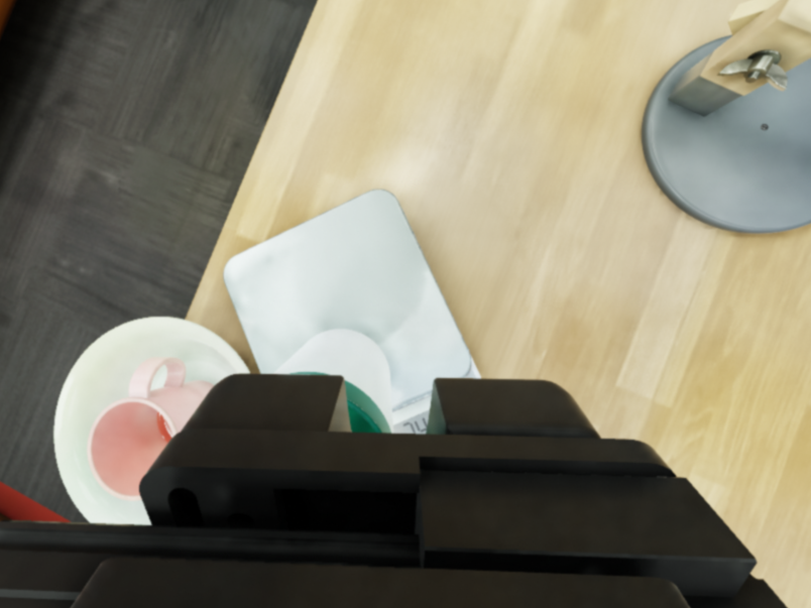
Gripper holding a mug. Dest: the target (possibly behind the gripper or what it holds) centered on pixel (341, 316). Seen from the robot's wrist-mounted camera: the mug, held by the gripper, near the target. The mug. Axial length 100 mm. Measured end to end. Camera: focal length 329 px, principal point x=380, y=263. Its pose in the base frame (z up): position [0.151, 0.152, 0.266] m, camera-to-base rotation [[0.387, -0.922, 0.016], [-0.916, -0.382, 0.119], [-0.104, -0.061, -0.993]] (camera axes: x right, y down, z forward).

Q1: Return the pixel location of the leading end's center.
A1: x=341, y=375
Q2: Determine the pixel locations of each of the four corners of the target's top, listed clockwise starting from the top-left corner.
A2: x=215, y=263, x=389, y=180, x=480, y=374, x=292, y=454
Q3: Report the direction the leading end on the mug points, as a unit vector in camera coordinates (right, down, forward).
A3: [0.05, -0.06, 1.00]
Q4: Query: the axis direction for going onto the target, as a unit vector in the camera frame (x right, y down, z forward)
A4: [0.10, 0.06, 0.99]
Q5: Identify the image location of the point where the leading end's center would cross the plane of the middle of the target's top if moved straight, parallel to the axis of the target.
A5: x=346, y=369
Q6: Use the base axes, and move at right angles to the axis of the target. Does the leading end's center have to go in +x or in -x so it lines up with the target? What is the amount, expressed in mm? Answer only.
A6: 33.7 mm +x
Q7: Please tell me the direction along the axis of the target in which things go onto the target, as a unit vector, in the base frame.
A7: [0.00, 0.00, -1.00]
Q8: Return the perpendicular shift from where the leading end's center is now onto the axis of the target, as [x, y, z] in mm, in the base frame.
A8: [33.7, 19.0, 0.0]
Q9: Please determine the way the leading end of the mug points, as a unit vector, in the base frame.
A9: [0.09, 0.10, -0.99]
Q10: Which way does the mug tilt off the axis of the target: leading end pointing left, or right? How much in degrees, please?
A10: 3° left
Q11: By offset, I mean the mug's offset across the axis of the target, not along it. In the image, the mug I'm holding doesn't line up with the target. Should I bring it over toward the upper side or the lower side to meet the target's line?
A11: upper
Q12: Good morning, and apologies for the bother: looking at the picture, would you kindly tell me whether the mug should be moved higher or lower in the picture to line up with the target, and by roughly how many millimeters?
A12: Higher, by 38.4 mm
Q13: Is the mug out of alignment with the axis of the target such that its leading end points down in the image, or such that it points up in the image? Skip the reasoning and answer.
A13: up
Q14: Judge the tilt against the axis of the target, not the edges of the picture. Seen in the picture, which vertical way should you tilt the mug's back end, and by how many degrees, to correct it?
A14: Up, 7°
